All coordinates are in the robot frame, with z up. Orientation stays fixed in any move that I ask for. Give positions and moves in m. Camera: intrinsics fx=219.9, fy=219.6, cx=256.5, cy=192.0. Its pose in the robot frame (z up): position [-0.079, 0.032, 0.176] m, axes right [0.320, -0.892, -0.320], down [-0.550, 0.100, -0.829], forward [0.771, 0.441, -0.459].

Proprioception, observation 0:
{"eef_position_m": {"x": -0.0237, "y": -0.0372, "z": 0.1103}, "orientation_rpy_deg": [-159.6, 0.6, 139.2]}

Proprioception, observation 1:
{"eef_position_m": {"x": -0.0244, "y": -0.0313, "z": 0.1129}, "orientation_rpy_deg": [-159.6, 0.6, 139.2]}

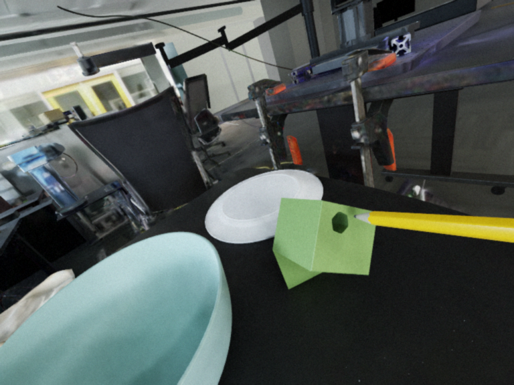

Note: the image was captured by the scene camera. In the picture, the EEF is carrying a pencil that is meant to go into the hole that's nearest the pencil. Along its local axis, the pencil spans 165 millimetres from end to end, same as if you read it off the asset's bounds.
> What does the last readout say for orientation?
[-159.6, 0.6, 139.2]
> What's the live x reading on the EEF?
-0.0244
